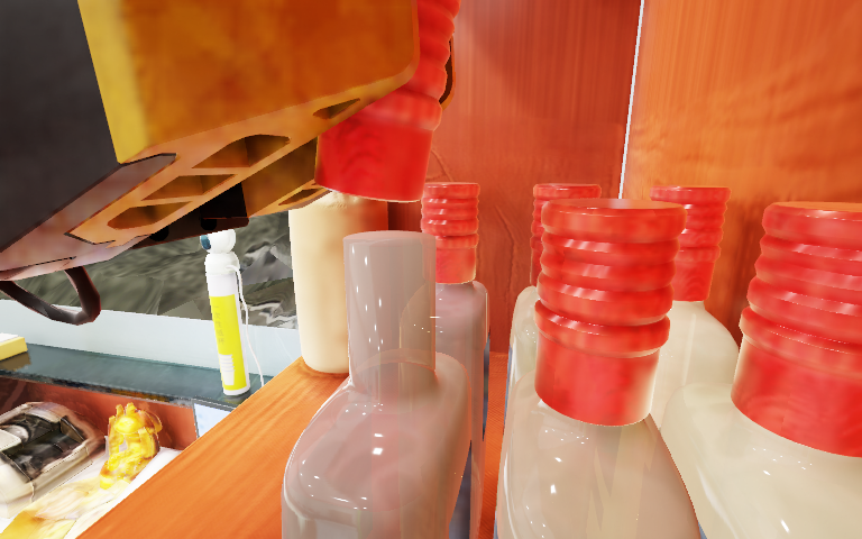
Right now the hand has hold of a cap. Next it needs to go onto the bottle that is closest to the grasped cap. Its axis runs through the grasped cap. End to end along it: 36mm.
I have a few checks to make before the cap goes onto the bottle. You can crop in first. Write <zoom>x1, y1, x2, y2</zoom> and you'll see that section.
<zoom>260, 70, 490, 300</zoom>
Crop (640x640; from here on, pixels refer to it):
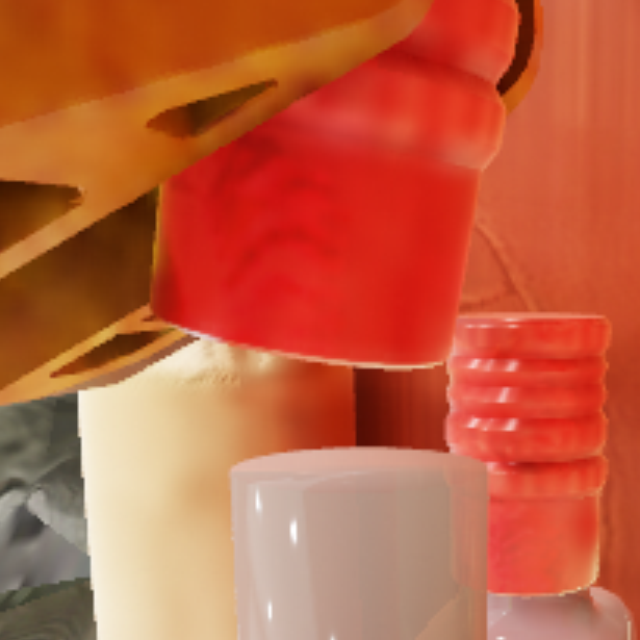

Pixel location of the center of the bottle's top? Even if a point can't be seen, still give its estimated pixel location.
[360, 466]

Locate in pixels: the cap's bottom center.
[302, 338]

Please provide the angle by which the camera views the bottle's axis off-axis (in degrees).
80 degrees

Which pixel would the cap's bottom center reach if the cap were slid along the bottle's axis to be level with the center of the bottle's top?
[308, 466]

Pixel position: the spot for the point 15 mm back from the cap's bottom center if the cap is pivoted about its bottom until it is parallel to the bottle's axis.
[293, 108]

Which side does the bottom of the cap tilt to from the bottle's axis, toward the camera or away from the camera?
Away
